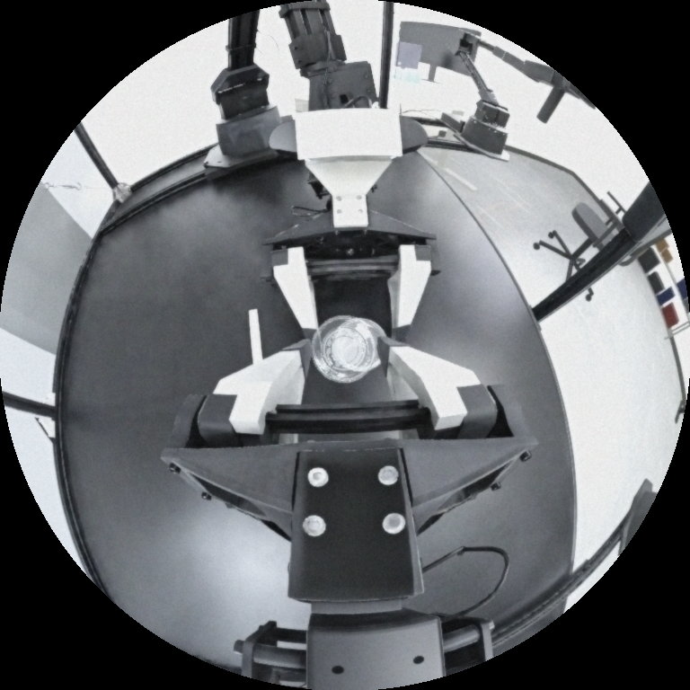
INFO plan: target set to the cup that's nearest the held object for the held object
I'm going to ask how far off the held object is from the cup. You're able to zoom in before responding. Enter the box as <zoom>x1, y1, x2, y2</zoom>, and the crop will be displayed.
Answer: <zoom>250, 290, 420, 460</zoom>
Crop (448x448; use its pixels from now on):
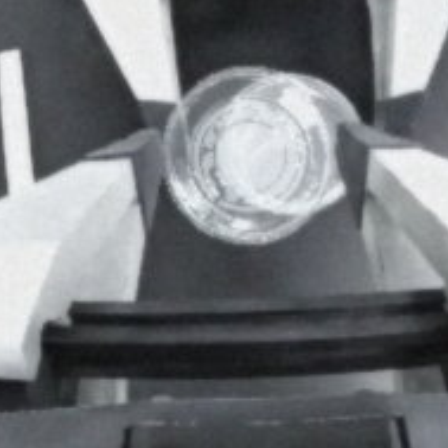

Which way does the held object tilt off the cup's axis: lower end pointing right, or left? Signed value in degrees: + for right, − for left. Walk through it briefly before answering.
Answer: Lower end at [249, 155]
10 mm back along its center line: [249, 157]
If it were straight, that would be at [248, 143]
The difference has a component of 1.5 px right
At about 3.93 px/mm, that's 1.5 / 3.93 = 0.4 mm
Its top leans asin(0.4 / 10) = 2° that way, so its lower end points left
Answer: -2

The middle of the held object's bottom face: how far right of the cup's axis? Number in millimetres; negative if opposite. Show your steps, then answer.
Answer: Lower end at [249, 155], cup at [291, 140]
Gap along the axis ≈ 13.3 mm
Pushed straight on, it lands at [249, 169]
Its miss has a component of 39.3 px left
Scale that way ≈ 3.42 px/mm
Offset = 39.3 / 3.42 = 11.5 mm
Answer: -11.5

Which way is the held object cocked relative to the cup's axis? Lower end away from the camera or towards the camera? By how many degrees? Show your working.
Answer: Lower end at [249, 155]
10 mm back along its center line: [249, 157]
If it were straight, that would be at [248, 143]
The difference has a component of 13.2 px towards the camera
At about 3.73 px/mm, that's 13.2 / 3.73 = 3.5 mm
Its top leans asin(3.5 / 10) = 20° that way, so its lower end points away from the camera
Answer: Away, 20 degrees

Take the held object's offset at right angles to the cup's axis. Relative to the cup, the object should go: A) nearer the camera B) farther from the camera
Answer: B

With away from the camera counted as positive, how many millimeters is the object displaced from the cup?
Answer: -10.0 mm
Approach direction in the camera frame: [0.00, 0.33, 0.95]
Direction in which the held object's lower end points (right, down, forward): [0.00, -0.03, 1.00]
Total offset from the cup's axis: 15.2 mm
